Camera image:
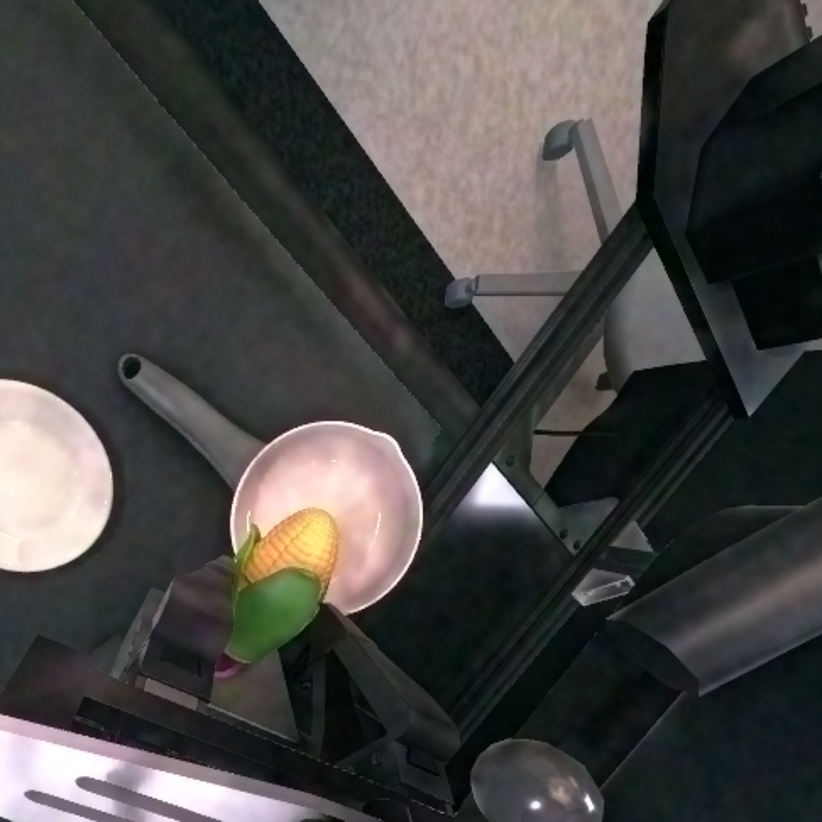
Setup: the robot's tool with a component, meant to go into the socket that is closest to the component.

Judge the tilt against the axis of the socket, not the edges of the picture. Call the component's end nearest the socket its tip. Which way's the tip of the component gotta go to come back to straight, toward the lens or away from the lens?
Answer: Toward

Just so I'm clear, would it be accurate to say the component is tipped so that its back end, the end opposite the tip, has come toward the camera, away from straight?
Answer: Yes

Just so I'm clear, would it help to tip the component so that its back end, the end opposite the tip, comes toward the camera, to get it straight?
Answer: No

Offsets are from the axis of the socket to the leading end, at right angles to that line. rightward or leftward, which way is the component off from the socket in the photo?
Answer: rightward

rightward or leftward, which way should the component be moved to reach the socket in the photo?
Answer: leftward
